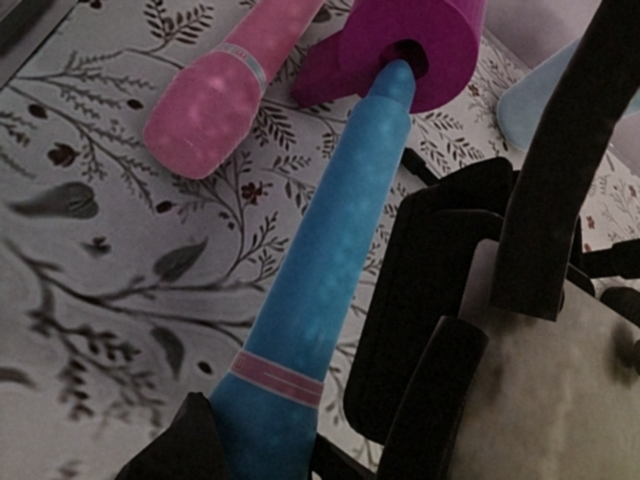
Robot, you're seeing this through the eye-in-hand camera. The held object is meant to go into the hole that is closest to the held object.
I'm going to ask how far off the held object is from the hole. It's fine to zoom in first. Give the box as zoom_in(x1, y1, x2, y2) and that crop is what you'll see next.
zoom_in(300, 20, 490, 210)
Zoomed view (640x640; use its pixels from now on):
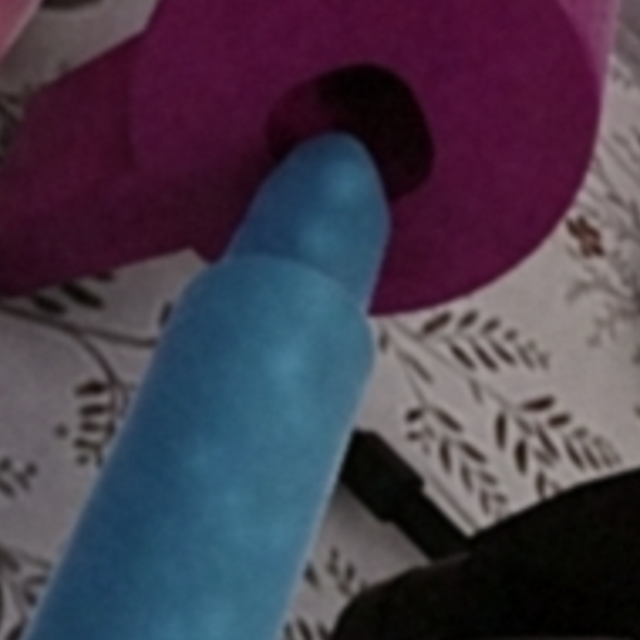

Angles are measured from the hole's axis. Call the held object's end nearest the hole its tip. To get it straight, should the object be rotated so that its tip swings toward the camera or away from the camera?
Away from the camera

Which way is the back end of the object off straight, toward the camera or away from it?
Away from the camera, by 2°.

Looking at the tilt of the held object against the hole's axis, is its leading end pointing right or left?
right

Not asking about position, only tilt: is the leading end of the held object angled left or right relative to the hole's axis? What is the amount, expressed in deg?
right, 4°

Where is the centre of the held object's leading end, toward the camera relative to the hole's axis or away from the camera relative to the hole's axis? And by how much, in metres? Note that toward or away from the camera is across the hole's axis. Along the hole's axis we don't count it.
away, 0.003 m

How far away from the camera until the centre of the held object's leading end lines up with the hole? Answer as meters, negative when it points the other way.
-0.003

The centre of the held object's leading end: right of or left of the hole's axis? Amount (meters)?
0.000 m
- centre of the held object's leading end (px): [338, 177]
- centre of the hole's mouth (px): [348, 144]
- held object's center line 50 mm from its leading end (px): [245, 406]
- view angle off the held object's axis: 41°
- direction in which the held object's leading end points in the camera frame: [0.36, -0.86, 0.35]
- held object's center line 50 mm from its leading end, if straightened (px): [272, 407]
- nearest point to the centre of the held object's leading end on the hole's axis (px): [343, 162]
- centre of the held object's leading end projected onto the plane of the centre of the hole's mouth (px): [343, 158]
